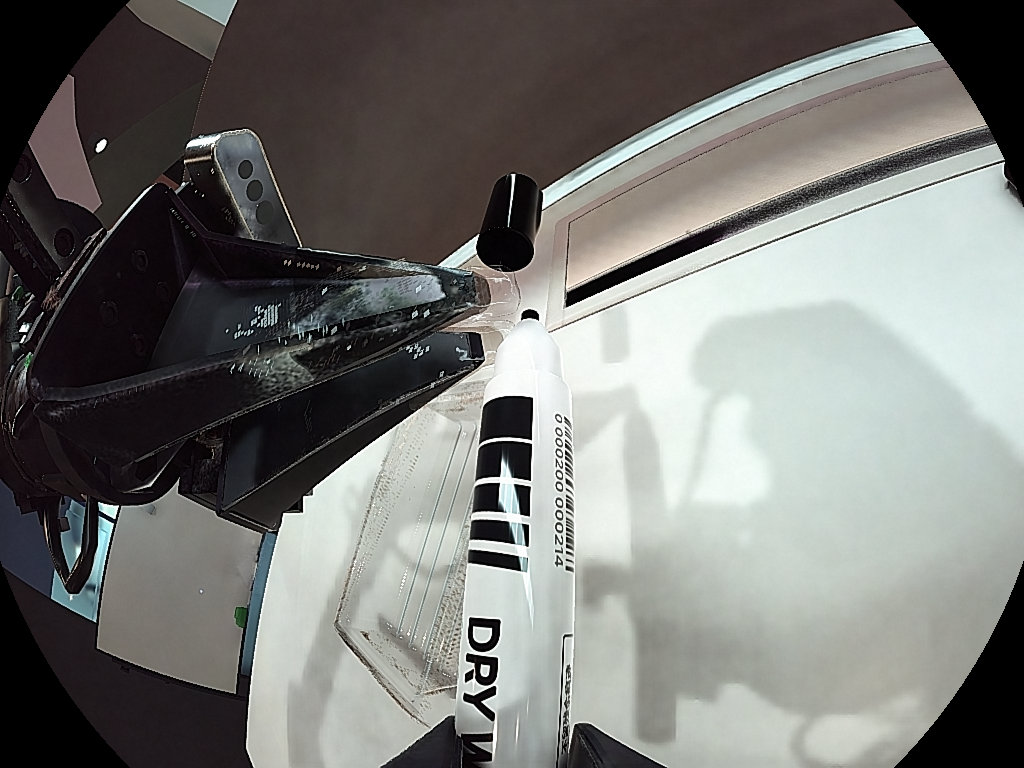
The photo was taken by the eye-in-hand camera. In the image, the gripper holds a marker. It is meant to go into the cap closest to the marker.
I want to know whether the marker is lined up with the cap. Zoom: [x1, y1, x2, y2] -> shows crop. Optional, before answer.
[430, 180, 670, 420]
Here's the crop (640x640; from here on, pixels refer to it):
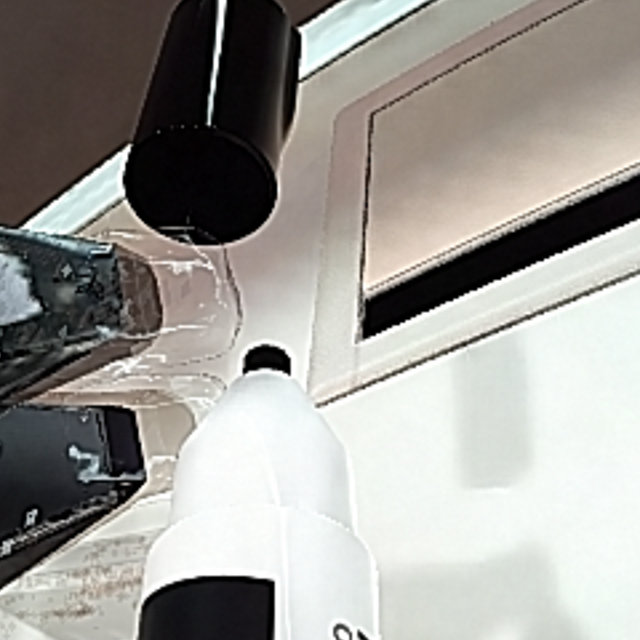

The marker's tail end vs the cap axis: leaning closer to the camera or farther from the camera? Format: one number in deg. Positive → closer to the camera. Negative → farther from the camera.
5

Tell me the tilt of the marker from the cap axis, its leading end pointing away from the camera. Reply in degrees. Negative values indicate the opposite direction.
5

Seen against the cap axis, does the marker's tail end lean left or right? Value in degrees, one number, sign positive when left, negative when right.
-3
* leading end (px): [267, 346]
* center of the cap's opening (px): [199, 189]
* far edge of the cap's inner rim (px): [193, 240]
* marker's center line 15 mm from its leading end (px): [263, 484]
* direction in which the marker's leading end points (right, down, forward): [0.05, -0.80, 0.60]
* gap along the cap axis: 2.00 cm
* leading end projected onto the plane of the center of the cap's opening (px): [282, 197]
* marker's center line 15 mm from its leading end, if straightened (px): [251, 494]
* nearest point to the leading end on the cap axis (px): [170, 336]
